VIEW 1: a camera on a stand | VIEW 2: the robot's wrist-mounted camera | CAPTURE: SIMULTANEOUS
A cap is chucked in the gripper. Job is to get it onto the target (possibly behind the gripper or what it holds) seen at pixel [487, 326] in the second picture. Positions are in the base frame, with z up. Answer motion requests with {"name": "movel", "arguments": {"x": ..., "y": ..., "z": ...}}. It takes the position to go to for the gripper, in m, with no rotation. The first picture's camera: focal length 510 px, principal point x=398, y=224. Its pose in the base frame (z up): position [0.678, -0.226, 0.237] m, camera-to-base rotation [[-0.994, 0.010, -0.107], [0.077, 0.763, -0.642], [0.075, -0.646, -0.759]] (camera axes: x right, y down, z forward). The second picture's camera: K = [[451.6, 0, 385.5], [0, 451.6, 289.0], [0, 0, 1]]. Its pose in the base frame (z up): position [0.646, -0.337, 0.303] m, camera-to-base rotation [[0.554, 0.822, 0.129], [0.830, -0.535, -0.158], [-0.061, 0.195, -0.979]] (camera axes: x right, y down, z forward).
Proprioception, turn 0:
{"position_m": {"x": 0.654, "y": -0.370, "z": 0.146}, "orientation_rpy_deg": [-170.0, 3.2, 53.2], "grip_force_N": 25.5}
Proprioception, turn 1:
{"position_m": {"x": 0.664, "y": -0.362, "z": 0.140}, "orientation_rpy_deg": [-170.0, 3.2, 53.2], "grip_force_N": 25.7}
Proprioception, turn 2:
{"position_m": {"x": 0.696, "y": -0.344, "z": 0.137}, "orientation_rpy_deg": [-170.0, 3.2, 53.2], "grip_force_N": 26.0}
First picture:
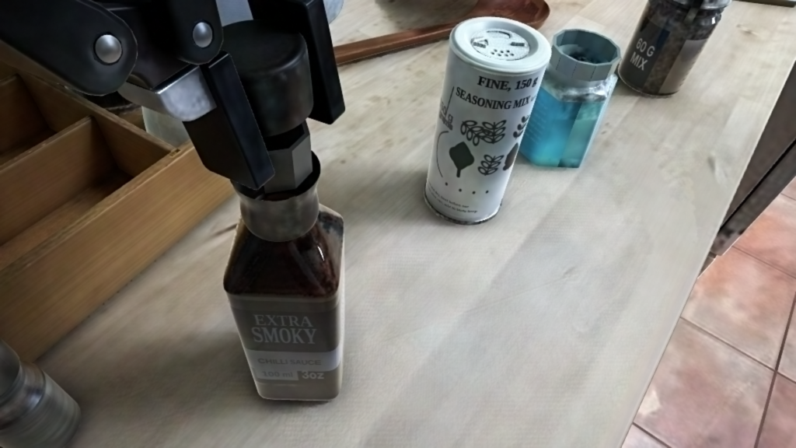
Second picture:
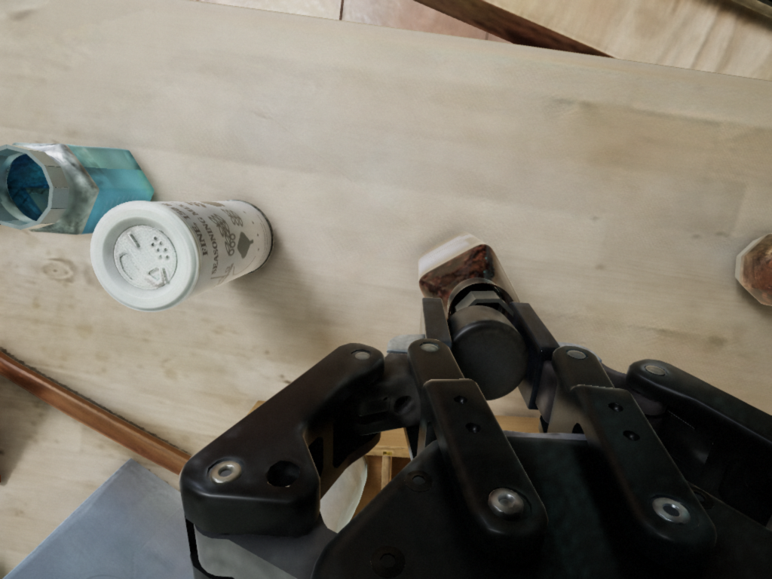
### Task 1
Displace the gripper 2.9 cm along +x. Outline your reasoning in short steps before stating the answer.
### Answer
Now at {"x": 0.696, "y": -0.344, "z": 0.137}
Move by {"x": 0.029, "y": 0.000, "z": 0.000}
x: 0.696 + 0.029 = 0.725
y: -0.344 + 0.000 = -0.344
z: 0.137 + 0.000 = 0.137
Answer: {"name": "movel", "arguments": {"x": 0.725, "y": -0.344, "z": 0.137}}
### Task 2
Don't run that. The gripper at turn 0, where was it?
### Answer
{"x": 0.654, "y": -0.370, "z": 0.146}
